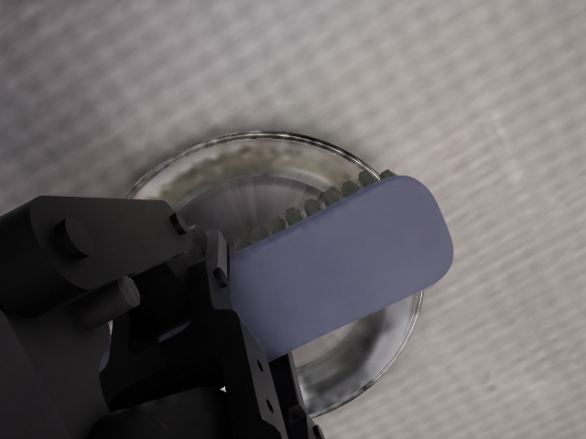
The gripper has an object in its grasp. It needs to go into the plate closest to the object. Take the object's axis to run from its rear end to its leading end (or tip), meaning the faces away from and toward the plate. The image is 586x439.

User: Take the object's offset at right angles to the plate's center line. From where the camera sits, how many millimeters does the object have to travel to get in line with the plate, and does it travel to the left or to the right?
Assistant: 13 mm, to the left

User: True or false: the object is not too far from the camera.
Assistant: True
